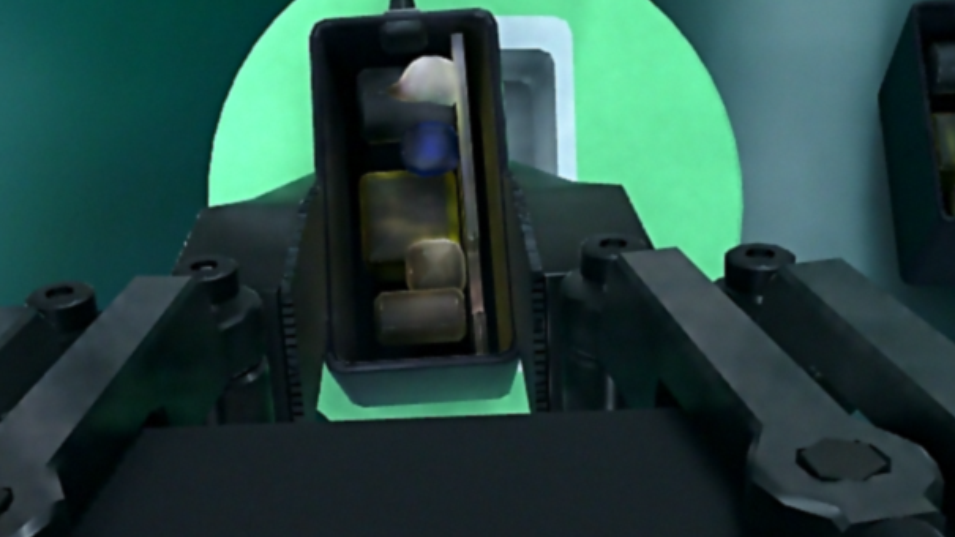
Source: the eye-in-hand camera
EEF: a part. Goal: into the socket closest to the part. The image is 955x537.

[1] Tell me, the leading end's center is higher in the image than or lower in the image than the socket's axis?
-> lower
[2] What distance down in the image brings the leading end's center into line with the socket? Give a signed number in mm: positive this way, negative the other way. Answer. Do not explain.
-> -13
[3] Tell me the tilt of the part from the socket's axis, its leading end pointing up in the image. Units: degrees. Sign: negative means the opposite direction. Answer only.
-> -7
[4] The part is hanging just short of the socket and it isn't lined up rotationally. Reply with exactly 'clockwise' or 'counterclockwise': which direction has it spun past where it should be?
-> counterclockwise
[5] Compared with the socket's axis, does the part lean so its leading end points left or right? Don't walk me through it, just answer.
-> right
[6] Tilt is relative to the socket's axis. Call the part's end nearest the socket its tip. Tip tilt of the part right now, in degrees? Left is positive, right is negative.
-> -6°
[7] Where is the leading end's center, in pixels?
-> (421, 251)
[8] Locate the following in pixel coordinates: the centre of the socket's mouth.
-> (479, 190)
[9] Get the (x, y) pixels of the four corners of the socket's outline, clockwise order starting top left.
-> (398, 48), (554, 49), (563, 335), (402, 337)
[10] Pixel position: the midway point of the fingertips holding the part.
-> (415, 184)
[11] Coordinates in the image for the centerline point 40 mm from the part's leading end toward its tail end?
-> (412, 182)
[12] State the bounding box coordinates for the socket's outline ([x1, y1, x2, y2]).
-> [398, 48, 563, 337]
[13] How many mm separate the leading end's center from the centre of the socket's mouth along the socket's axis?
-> Hard to tell when looking along the axis: probably 11 to 35 mm. A look from the side would settle it.
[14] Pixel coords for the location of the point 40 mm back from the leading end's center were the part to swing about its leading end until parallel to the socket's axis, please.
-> (445, 220)
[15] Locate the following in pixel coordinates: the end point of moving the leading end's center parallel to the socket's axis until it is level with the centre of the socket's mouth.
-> (414, 260)
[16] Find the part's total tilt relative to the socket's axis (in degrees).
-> 10 degrees
